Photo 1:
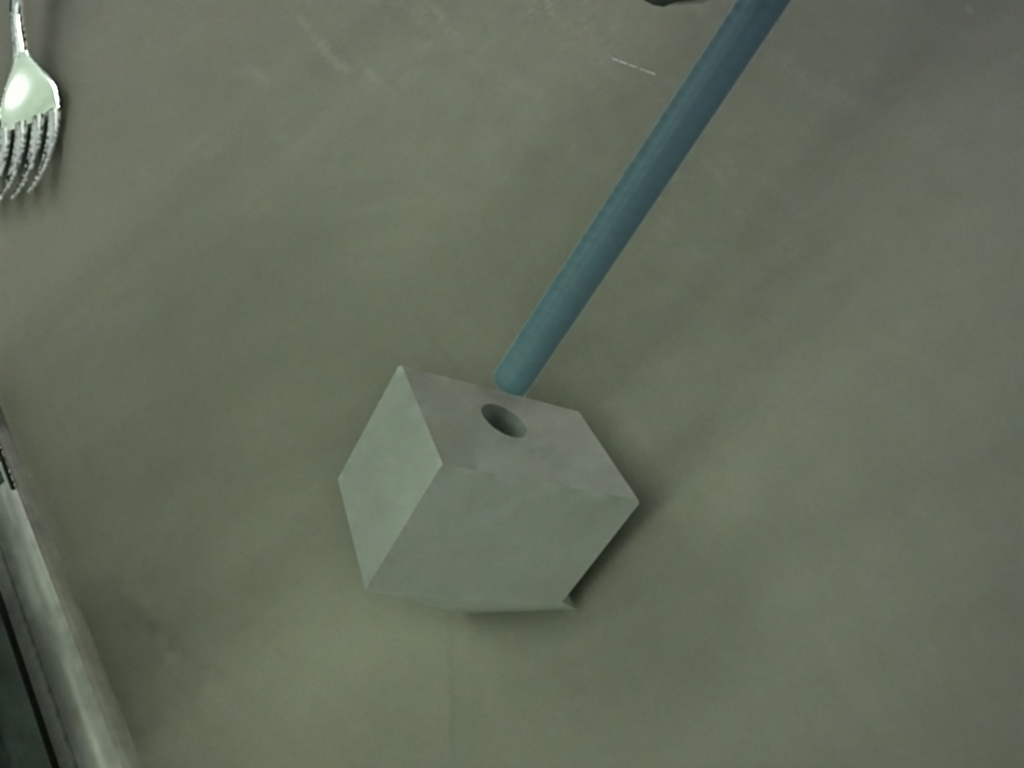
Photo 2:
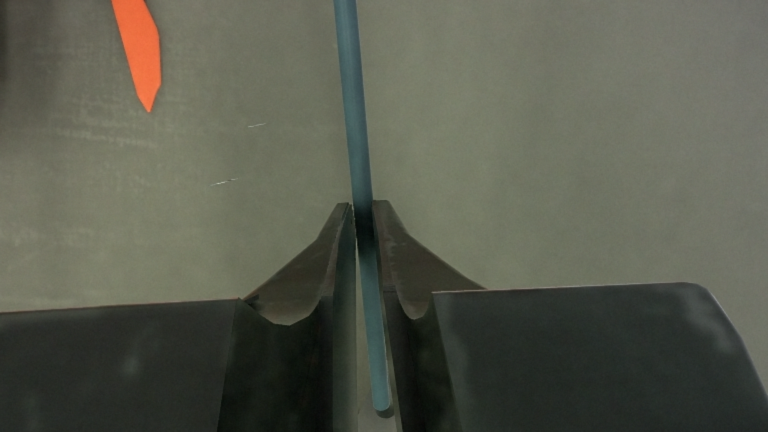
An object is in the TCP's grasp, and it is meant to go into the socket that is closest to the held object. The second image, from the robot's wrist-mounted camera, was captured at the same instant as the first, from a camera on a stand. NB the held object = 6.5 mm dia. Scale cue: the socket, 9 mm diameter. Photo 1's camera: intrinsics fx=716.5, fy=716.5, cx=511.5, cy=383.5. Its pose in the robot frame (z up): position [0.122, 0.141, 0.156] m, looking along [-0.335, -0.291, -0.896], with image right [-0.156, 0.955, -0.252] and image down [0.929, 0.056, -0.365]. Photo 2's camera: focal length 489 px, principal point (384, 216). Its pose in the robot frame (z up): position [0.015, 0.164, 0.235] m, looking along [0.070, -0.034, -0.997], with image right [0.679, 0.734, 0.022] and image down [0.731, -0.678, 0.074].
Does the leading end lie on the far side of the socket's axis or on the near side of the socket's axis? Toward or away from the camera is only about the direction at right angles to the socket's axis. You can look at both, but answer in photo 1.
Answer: Near side
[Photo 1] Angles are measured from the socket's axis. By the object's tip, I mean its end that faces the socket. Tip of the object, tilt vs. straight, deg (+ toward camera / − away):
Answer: 3°
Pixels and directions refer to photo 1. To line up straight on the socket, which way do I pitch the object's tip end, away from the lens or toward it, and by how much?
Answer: Away from the lens, 3°
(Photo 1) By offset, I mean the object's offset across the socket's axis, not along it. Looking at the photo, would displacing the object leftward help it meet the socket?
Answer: No
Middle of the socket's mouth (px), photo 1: (504, 420)
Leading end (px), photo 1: (506, 387)
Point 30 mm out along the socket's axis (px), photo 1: (596, 275)
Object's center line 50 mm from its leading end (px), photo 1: (686, 117)
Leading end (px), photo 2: (381, 405)
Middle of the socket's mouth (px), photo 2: (386, 408)
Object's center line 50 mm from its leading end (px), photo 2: (372, 310)
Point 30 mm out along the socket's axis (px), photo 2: (382, 361)
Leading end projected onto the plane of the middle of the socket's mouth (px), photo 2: (382, 413)
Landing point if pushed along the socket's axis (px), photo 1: (489, 415)
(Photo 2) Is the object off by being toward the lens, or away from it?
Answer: Toward the lens, 2.4 mm.
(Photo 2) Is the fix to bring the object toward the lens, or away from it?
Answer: Away from the lens, 2.4 mm.
